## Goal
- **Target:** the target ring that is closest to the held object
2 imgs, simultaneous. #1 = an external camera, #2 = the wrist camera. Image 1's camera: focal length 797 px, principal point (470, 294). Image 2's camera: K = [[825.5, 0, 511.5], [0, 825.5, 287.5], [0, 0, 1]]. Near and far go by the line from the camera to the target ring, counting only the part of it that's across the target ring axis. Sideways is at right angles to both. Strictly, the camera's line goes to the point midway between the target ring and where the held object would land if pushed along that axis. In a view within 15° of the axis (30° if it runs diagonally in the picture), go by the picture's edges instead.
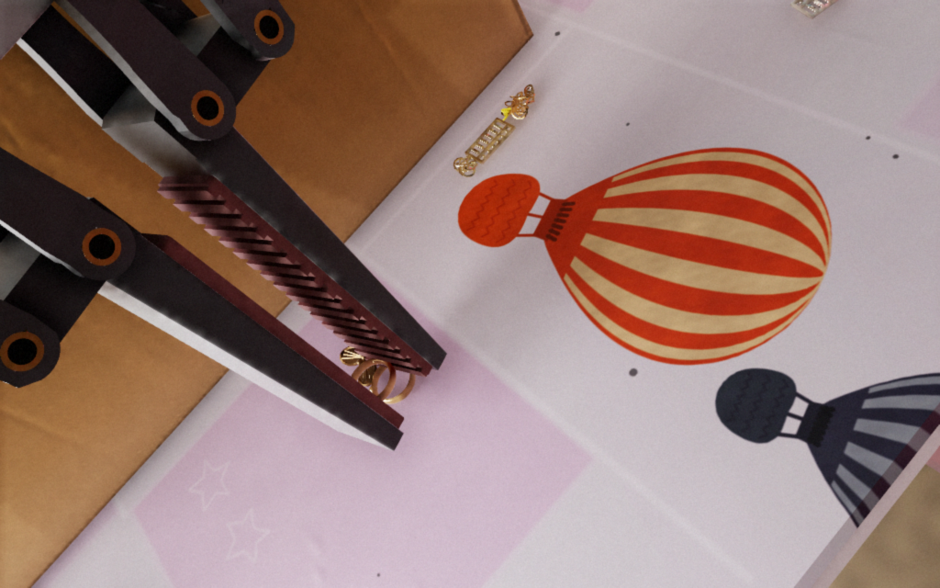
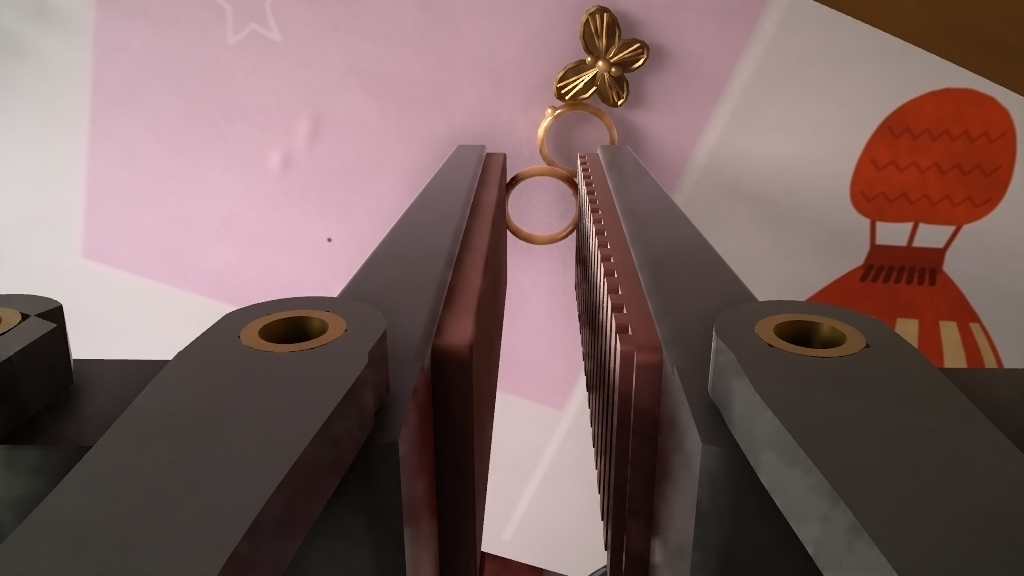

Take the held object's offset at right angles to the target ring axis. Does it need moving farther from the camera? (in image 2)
No.
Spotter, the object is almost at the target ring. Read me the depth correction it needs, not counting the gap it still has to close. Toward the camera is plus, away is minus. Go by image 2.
+5.3 mm
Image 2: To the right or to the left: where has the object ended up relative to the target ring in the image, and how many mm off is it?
To the left, 3.9 mm
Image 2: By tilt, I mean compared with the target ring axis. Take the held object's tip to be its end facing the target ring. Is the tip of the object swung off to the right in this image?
No.
